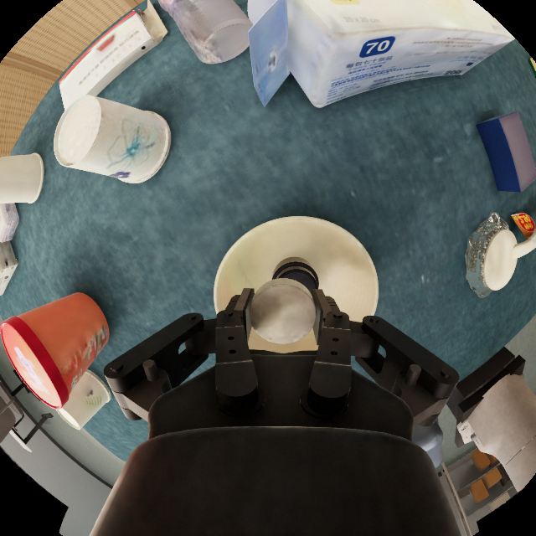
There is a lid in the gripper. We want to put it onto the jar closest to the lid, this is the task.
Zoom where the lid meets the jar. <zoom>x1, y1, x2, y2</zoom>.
<zoom>220, 260, 340, 380</zoom>
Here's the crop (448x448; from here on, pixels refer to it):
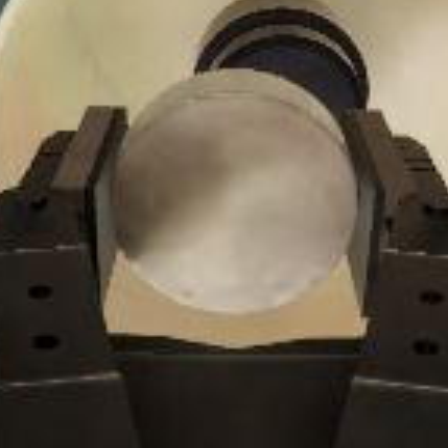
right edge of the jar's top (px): [365, 108]
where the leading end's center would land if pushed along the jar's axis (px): [233, 105]
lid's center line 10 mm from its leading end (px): [234, 204]
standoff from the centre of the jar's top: 34 mm
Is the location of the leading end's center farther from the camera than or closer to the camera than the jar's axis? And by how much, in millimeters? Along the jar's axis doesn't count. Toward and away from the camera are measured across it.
closer, 3 mm
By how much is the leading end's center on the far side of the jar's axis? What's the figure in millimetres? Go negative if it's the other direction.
-3
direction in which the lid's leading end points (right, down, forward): [0.06, -0.27, 0.96]
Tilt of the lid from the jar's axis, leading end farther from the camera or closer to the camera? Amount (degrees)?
farther, 1 deg
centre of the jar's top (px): [284, 116]
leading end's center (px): [234, 178]
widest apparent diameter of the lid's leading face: 233 px
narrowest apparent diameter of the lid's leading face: 208 px
